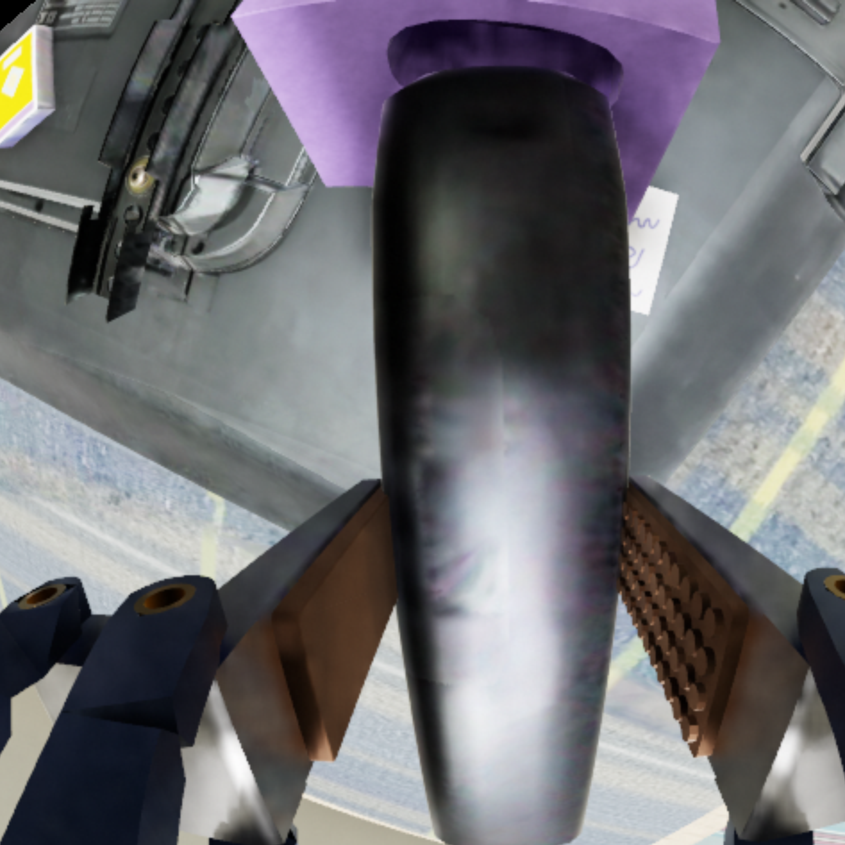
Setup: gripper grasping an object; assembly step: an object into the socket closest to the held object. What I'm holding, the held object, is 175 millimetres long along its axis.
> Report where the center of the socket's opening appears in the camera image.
[503, 68]
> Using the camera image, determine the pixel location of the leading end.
[495, 88]
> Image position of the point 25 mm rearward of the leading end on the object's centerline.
[498, 196]
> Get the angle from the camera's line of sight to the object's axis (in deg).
57
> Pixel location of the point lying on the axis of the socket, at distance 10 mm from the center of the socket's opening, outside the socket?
[494, 97]
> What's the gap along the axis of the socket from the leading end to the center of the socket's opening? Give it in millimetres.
6.9 mm
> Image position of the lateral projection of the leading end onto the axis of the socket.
[497, 88]
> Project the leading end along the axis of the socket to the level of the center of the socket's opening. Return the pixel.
[501, 69]
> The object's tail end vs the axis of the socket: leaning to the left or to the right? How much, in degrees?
13 degrees right
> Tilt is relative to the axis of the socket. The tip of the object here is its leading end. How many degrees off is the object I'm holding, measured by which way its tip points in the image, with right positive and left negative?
-13°
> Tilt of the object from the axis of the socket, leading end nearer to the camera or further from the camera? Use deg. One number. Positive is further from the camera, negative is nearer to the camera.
-13
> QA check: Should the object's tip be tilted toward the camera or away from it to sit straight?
The tip should be tilted 13° away from the camera.
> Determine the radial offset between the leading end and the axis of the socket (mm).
0.4
